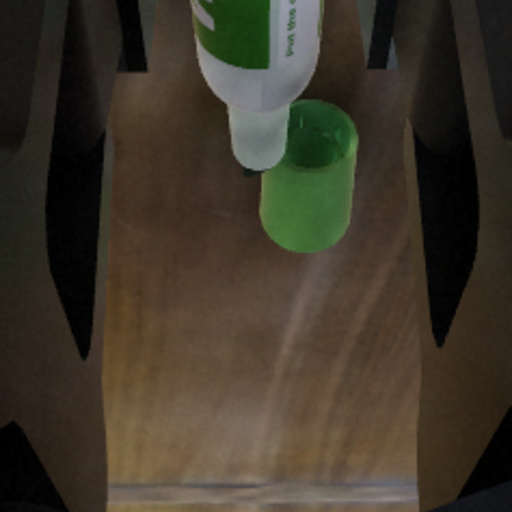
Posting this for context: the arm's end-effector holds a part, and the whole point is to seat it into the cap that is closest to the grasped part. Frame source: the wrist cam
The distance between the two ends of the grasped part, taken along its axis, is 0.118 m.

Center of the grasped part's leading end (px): (253, 173)
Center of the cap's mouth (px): (311, 134)
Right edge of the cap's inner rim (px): (351, 136)
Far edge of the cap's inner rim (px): (311, 103)
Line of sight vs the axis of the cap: 37°
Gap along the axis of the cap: 2.0 mm
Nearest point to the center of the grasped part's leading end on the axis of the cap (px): (312, 127)
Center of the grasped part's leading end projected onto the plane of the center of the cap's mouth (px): (253, 180)
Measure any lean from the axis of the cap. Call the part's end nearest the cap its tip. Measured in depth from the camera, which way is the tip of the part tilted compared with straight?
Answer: Away from the camera
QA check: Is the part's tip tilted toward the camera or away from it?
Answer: The tip is tilted 3° away from the camera.
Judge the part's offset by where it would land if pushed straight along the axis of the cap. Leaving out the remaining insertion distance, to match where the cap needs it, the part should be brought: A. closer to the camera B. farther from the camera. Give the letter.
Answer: B
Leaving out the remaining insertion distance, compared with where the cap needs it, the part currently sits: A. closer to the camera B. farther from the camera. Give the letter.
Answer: A
